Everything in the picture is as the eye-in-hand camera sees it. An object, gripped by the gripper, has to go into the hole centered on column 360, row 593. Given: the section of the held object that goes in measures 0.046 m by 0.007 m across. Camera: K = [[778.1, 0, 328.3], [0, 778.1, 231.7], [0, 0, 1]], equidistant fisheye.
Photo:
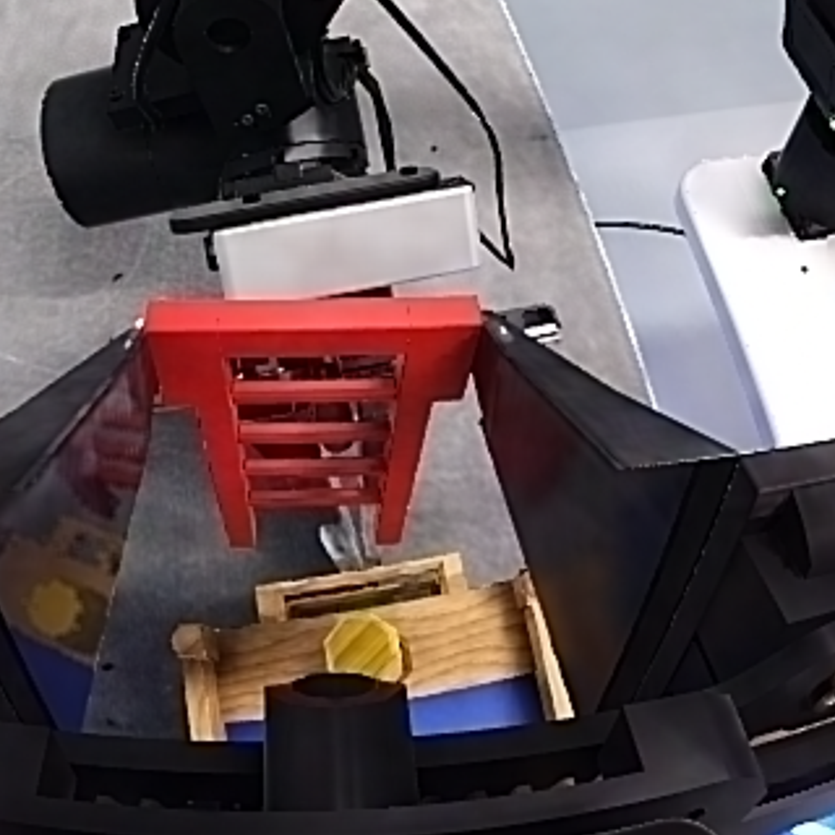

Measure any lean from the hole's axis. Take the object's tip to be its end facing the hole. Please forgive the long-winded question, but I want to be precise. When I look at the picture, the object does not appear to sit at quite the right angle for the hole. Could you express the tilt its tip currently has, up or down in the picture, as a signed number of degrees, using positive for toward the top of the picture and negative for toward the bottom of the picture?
-10°
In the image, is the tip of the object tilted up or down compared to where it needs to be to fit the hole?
down
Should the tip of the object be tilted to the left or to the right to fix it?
The tip should be tilted to the right.
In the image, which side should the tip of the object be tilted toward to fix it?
Right
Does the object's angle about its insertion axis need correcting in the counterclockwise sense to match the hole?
Yes.
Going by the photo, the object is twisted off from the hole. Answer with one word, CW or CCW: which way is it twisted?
CW
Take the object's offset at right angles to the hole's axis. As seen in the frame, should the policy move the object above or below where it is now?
Below
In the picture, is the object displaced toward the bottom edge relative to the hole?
No
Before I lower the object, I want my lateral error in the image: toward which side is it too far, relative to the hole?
The left.
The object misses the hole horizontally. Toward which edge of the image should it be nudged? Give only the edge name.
right
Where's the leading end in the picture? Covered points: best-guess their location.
[314, 541]
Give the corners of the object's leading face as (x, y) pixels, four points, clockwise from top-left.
[236, 534], [393, 531], [394, 546], [235, 550]
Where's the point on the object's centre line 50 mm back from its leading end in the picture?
[314, 457]
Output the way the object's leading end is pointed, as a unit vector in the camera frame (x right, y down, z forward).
[-0.01, 0.71, 0.71]
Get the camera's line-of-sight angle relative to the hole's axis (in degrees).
9°
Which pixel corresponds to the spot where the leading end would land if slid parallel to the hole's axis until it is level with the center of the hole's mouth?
[322, 555]
